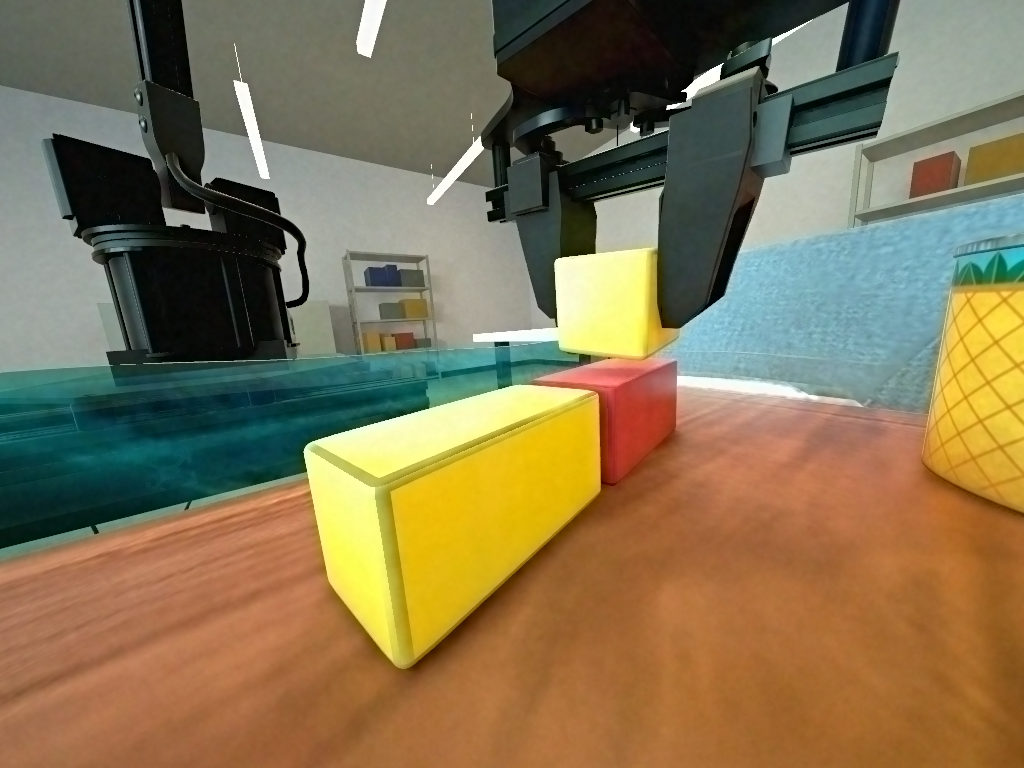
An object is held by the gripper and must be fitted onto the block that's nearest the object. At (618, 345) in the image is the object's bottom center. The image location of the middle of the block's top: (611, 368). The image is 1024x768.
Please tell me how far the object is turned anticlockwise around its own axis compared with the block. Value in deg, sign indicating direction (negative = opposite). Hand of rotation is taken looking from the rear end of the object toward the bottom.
-3
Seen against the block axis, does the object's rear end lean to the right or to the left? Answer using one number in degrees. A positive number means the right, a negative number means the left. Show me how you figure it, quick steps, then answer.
Bottom at (618, 345)
20 mm back along its center line: (619, 283)
If it were straight, that would be at (618, 283)
The difference has a component of 1.6 px to the right
At about 3.33 px/mm, that's 1.6 / 3.33 = 0.5 mm
Its rear end leans asin(0.5 / 20) = 1° that way, so its bottom points to the left
Final answer: +1
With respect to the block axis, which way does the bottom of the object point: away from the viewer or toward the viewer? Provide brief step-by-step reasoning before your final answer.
If it were straight, the object would be seen about 86° from end-on
It's seen about 75° from end-on
Its rear end leans 86 - 75 = 11° toward the viewer, so its bottom points away from the viewer
Final answer: Away
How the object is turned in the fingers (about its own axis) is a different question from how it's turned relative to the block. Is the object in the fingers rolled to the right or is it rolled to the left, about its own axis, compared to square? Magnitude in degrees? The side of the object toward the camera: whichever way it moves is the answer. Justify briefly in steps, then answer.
Across its bottom, its midline runs from (580, 341) to (665, 350)
Square in the fingers, that would run from (579, 342) to (665, 349)
So it's rolled about 1° to the left
Final answer: 1° left
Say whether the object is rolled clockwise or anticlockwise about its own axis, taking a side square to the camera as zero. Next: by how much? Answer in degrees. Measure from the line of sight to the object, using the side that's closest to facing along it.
26° clockwise
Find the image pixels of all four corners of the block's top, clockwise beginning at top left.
(526, 380), (610, 357), (679, 358), (613, 386)
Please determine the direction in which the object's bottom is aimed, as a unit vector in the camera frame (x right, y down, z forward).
[0.10, 0.93, 0.35]
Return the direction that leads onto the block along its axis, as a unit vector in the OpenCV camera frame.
[0.07, 0.98, 0.17]
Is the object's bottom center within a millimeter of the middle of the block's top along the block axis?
No
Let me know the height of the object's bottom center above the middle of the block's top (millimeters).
8.5
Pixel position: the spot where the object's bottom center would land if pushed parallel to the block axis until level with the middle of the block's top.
(619, 370)
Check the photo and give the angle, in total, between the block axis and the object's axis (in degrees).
10
